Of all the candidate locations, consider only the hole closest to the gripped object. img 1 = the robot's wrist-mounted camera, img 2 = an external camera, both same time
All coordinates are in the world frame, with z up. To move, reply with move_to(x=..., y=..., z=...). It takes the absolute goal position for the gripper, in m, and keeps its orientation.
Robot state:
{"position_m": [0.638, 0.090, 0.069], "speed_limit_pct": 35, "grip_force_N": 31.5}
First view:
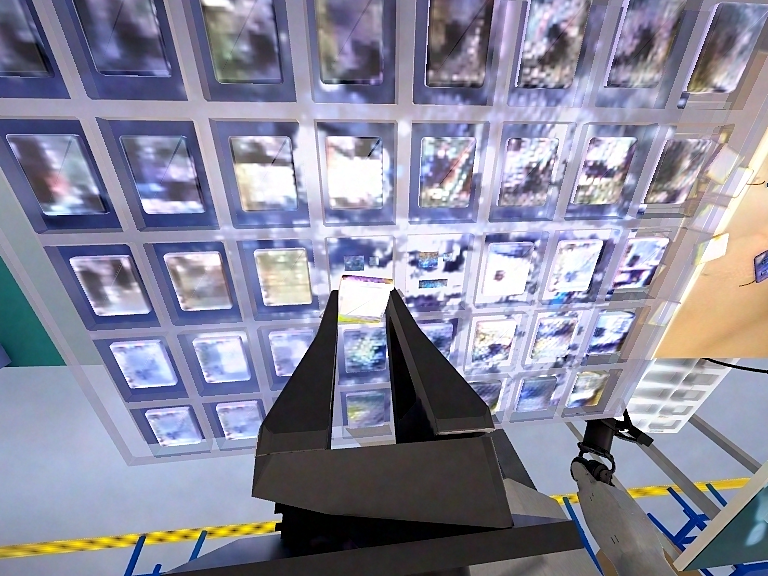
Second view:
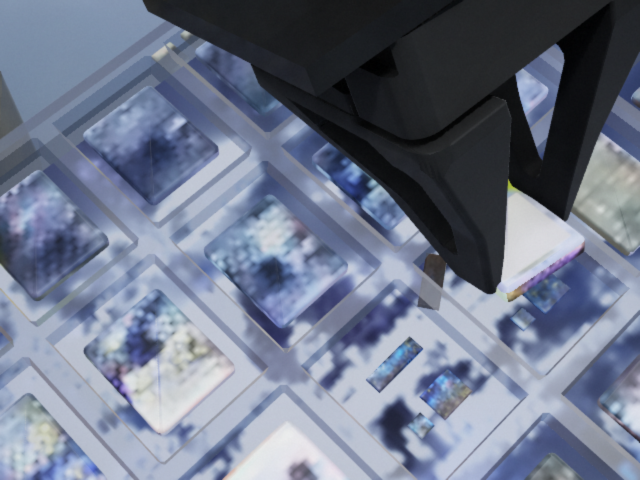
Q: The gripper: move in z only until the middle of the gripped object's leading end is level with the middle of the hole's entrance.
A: move_to(x=0.638, y=0.090, z=0.060)

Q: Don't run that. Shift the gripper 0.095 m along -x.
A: move_to(x=0.543, y=0.090, z=0.069)

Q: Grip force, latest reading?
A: 31.5 N
